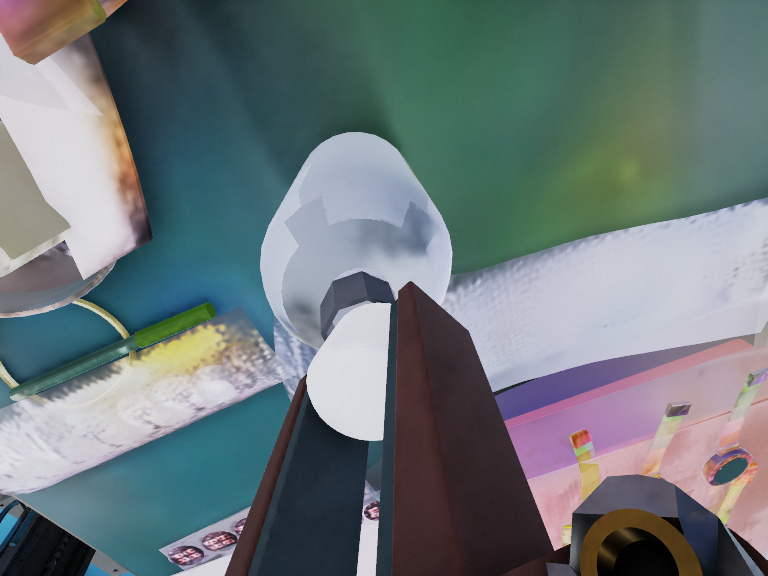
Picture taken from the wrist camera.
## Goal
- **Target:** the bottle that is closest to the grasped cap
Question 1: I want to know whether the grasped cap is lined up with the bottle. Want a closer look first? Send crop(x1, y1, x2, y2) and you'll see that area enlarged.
crop(280, 250, 470, 440)
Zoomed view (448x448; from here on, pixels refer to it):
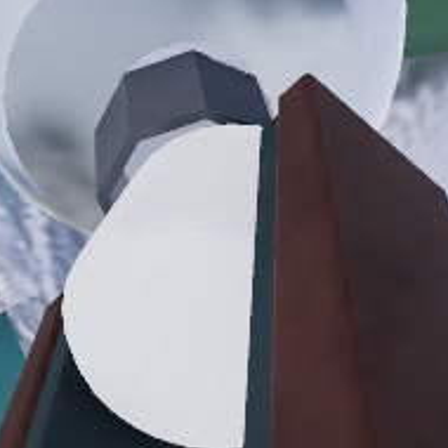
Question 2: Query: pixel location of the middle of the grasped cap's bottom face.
[243, 237]
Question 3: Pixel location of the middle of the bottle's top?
[199, 195]
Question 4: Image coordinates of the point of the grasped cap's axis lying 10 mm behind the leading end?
[229, 291]
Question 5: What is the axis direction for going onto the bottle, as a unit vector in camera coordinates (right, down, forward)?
[-0.15, -0.47, 0.87]
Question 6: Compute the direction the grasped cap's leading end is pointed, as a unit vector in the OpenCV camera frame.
[0.14, -0.40, 0.91]
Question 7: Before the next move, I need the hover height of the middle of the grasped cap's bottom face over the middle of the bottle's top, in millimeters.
7.0
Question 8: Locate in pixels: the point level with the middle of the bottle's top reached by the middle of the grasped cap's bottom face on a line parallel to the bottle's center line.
[234, 201]
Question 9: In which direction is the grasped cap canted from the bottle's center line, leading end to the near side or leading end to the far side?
Far side
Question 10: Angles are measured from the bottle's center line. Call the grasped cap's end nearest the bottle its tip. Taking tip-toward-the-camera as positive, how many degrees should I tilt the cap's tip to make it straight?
7 degrees
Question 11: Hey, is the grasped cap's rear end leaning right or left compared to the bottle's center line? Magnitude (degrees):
16° left
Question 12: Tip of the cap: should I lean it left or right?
Left.
